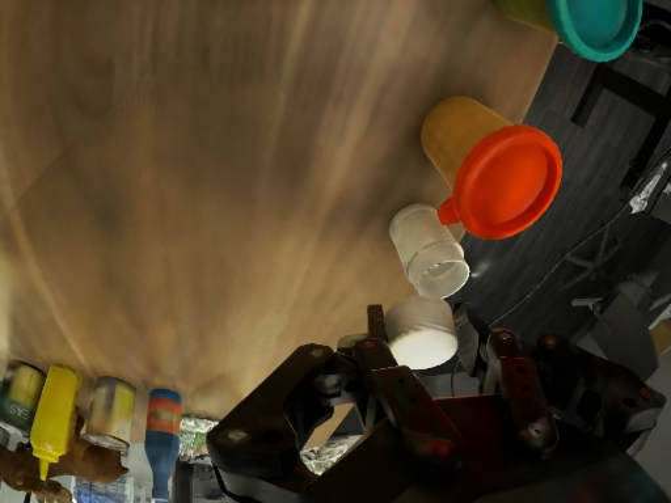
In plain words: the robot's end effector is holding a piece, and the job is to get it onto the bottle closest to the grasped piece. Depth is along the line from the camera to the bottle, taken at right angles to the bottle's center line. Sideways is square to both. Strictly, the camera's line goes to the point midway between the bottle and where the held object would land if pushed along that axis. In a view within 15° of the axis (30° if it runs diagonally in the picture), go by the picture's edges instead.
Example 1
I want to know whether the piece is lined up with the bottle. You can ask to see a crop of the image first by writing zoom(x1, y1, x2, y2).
zoom(260, 210, 500, 450)
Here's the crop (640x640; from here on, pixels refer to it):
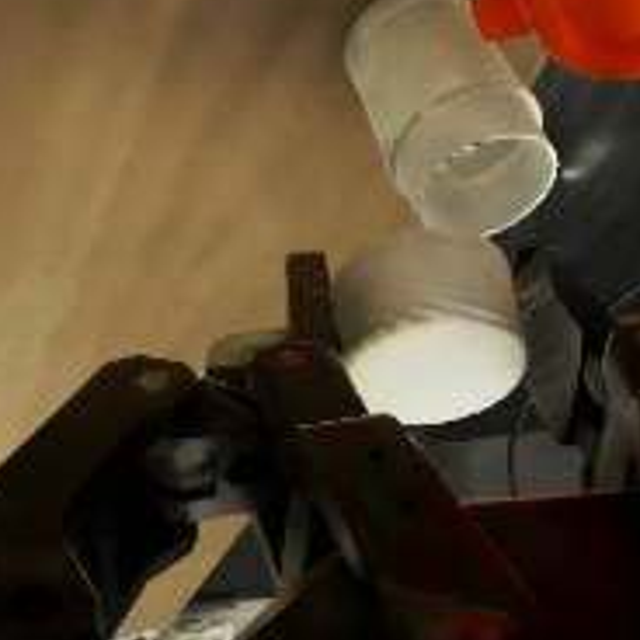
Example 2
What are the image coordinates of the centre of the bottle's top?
(488,190)
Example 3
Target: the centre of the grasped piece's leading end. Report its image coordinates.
(420,287)
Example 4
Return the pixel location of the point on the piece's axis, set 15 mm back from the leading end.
(431,356)
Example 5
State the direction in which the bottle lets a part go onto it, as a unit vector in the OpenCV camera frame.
[-0.16, -0.67, 0.73]
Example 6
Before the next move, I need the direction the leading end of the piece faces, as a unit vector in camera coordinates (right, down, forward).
[0.03, -0.65, 0.76]
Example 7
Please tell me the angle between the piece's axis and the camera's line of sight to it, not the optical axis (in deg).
53
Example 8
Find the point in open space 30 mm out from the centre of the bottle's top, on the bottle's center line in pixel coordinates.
(549,315)
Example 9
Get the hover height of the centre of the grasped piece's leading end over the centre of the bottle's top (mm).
16
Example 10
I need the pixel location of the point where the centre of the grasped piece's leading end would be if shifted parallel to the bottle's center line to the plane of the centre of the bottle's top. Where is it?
(395,223)
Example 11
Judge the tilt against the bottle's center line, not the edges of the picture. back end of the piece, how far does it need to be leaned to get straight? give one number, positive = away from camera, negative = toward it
+7°
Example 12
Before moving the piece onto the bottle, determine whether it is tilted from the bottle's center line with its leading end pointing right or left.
right
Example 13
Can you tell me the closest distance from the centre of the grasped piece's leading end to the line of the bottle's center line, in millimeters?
19
